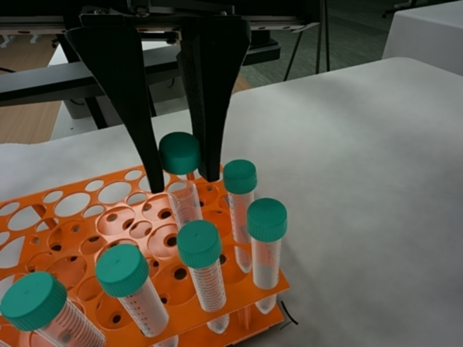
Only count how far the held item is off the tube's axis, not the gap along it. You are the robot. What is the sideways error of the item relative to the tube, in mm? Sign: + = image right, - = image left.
+2.9 mm
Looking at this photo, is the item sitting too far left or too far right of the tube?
It's sitting too far right.
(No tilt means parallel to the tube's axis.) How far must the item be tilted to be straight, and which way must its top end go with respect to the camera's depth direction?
10 degrees, top end away from the camera
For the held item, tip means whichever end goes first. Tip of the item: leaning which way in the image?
Left
